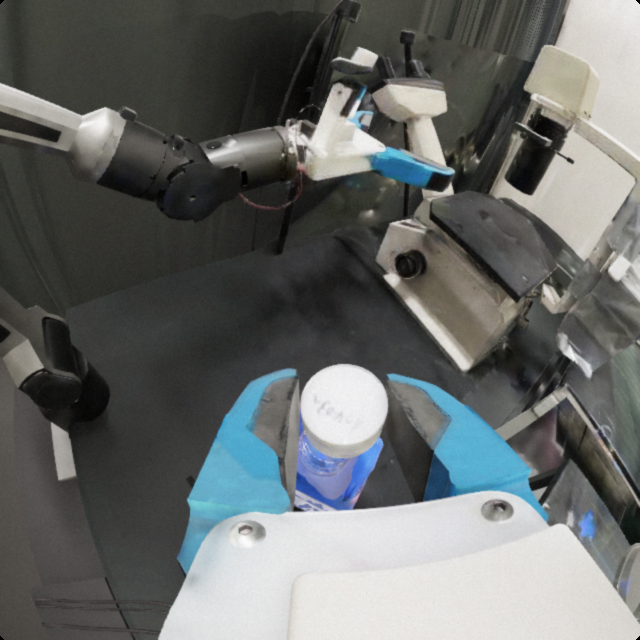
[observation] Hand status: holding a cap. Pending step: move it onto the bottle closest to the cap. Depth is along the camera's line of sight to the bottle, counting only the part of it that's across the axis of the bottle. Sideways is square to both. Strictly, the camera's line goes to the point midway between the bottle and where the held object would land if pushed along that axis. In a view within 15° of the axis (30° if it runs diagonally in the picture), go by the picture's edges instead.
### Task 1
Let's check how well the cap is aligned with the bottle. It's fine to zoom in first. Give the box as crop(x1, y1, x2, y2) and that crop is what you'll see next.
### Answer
crop(250, 340, 410, 500)
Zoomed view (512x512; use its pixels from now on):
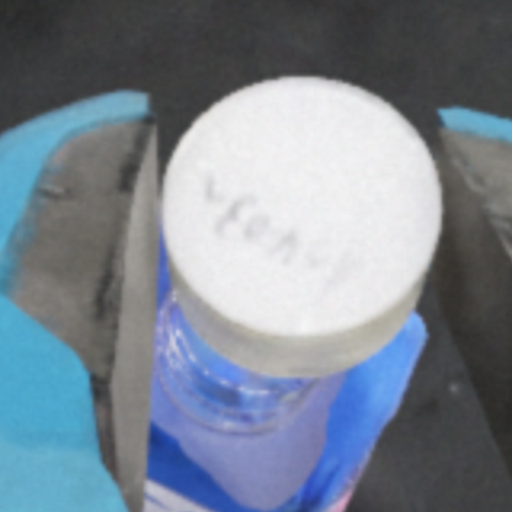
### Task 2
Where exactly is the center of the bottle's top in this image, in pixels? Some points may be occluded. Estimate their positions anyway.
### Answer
[260, 311]
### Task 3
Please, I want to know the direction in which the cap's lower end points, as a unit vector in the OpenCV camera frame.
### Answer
[0.05, 0.59, 0.81]
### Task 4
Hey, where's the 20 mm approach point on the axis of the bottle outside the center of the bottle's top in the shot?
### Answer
[281, 278]
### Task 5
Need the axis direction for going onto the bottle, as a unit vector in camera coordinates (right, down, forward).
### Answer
[-0.14, 0.61, 0.78]
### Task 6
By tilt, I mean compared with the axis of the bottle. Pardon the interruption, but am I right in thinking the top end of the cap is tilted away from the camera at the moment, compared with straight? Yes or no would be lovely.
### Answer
No
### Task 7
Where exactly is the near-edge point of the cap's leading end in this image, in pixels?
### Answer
[230, 361]
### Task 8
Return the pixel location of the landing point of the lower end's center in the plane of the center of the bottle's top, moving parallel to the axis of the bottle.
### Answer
[260, 310]
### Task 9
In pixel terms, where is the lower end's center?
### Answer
[297, 252]
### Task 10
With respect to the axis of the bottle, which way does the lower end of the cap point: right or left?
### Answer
right
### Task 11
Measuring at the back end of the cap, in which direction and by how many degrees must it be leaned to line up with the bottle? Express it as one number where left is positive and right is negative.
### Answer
-8.3°
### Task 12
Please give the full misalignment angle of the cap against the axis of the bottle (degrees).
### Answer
11.1°
